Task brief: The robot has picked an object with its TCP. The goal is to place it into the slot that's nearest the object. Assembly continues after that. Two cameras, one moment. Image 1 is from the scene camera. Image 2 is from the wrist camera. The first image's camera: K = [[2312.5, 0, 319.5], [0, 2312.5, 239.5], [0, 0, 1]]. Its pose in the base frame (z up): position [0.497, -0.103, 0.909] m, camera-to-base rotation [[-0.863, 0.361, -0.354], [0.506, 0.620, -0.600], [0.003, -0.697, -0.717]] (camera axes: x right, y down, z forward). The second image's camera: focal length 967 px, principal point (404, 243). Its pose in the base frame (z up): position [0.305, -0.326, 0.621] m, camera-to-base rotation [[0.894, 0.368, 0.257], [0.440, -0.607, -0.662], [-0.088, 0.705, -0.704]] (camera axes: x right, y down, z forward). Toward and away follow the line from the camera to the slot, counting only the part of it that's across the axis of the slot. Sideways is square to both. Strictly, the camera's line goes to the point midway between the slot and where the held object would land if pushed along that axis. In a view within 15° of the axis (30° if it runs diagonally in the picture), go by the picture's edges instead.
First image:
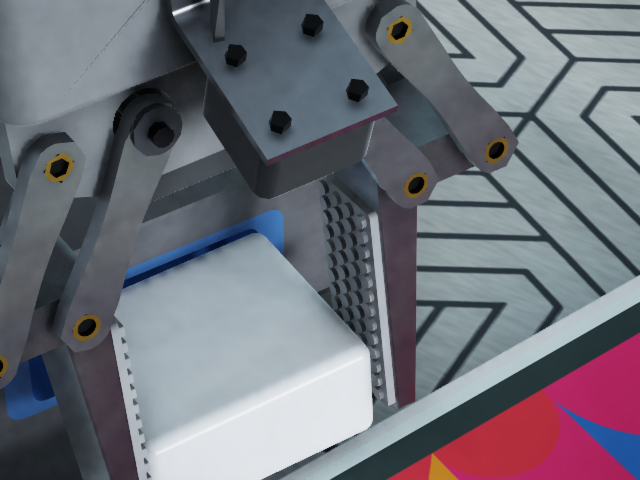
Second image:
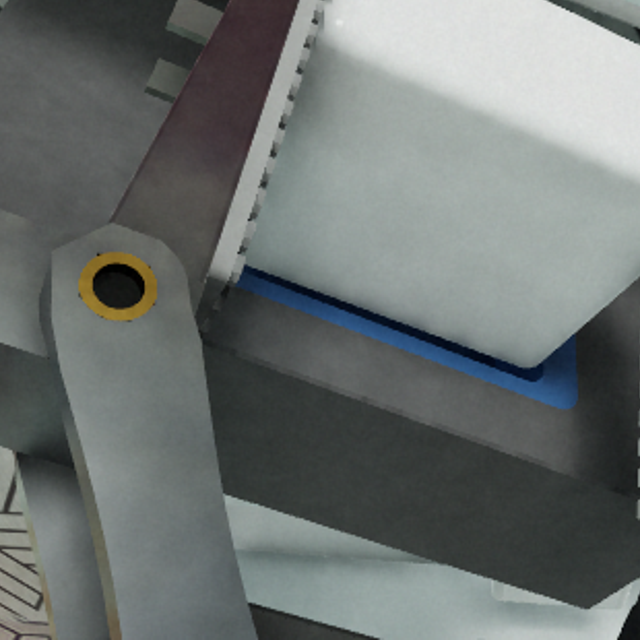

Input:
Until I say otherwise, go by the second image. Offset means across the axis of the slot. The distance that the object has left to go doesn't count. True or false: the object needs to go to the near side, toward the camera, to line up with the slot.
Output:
False
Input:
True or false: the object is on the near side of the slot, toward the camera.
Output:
True
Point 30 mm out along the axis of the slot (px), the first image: (207, 399)
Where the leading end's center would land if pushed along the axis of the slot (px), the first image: (152, 305)
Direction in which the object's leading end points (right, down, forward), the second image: [-0.42, 0.54, 0.73]
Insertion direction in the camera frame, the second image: [-0.44, 0.61, 0.66]
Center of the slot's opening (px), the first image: (146, 314)
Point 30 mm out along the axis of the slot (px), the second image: (476, 141)
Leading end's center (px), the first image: (156, 311)
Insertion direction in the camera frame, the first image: [-0.51, -0.62, 0.60]
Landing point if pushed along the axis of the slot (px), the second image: (379, 266)
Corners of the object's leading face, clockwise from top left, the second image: (242, 141), (536, 260), (530, 376), (204, 255)
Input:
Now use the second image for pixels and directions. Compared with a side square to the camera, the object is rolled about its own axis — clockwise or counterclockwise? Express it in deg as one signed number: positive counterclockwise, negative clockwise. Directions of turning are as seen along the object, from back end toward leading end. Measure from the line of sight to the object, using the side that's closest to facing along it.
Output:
21
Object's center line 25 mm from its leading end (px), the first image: (208, 373)
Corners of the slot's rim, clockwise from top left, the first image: (23, 321), (258, 224), (260, 308), (34, 404)
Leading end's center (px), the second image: (385, 258)
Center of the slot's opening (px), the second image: (390, 259)
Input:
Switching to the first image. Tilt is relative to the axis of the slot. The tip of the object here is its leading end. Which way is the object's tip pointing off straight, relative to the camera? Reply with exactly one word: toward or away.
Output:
away
